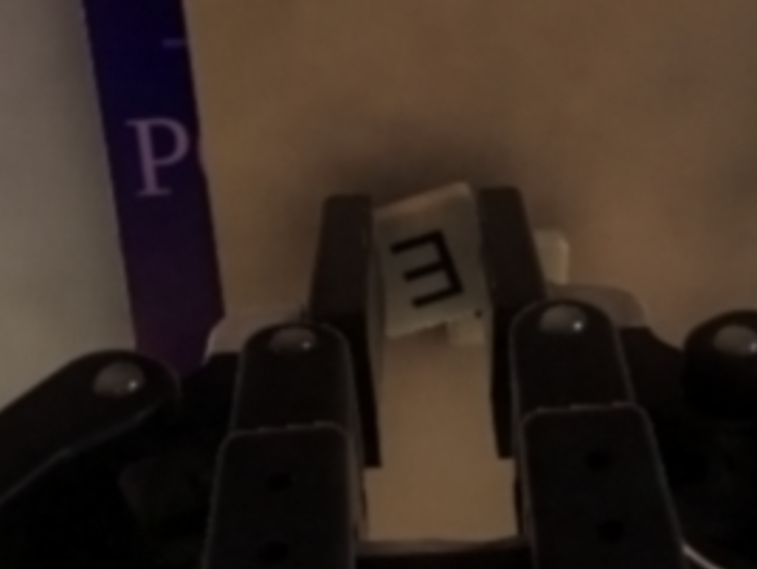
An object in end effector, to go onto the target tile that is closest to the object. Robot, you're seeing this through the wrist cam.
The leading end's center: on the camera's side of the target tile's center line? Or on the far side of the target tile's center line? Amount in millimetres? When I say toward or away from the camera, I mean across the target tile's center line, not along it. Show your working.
Leading end at (426, 254), target tile at (508, 295)
Gap along the axis ≈ 5.0 mm
Pushed straight on, it lands at (423, 237)
Its miss has a component of 72.8 px towards the camera
Scale that way ≈ 5.41 px/mm
Offset = 72.8 / 5.41 = 13.5 mm
Answer: 13.5 mm to the camera's side

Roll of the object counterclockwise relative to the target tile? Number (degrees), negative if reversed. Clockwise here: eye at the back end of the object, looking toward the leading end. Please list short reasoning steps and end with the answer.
Across its leading end, its midline runs from (366, 273) to (486, 234)
Matched to the target tile, that would run from (362, 257) to (489, 250)
So it's rolled about 17° counterclockwise
Answer: 17

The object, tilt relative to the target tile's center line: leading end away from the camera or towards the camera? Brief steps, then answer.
Leading end at (426, 254)
10 mm back along its center line: (428, 284)
If it were straight, that would be at (430, 289)
The difference has a component of 5.7 px towards the camera
At about 5.9 px/mm, that's 5.7 / 5.9 = 1.0 mm
Its back end leans asin(1.0 / 10) = 6° that way, so its leading end points away from the camera
Answer: Away

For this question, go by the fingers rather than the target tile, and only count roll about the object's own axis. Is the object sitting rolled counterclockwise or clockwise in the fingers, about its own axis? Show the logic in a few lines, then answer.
Across its leading end, its midline runs from (366, 273) to (486, 234)
Square in the fingers, that would run from (362, 258) to (489, 249)
So it's rolled about 16° counterclockwise
Answer: Counterclockwise

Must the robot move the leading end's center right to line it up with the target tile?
Yes

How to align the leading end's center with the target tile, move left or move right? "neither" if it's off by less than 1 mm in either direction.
Right

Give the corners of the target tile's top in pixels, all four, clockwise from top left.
(446, 247), (569, 238), (567, 340), (449, 349)

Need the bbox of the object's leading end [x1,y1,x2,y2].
[343, 178, 505, 326]

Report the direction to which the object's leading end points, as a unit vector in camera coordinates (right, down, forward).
[-0.06, -0.38, 0.92]

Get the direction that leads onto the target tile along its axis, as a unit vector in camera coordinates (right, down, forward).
[-0.10, -0.46, 0.88]

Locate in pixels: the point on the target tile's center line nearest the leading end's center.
(512, 312)
